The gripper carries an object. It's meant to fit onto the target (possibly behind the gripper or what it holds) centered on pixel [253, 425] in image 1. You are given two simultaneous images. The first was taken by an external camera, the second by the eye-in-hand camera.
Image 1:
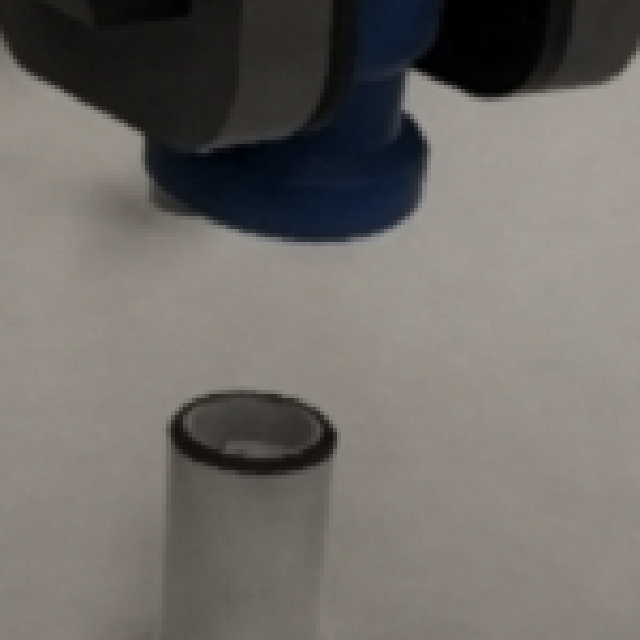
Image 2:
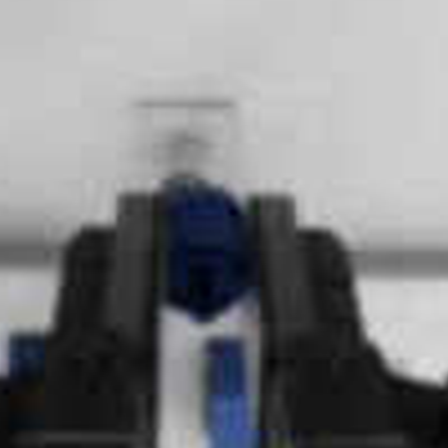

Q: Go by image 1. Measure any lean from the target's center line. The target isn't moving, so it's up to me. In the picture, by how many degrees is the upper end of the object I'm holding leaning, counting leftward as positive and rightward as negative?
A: -4°
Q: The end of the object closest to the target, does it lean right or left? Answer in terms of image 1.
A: It leans left.
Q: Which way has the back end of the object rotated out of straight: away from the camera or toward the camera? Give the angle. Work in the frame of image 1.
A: Toward the camera, 4°
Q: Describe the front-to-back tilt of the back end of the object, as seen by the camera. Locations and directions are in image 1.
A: Leaning toward the camera
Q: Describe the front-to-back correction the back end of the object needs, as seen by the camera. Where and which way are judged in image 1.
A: Leaning away from the camera
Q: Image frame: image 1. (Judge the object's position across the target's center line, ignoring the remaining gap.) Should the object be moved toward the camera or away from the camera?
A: toward the camera
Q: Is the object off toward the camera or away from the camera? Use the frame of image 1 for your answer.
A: away from the camera
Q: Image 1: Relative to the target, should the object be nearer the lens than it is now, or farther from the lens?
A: Nearer
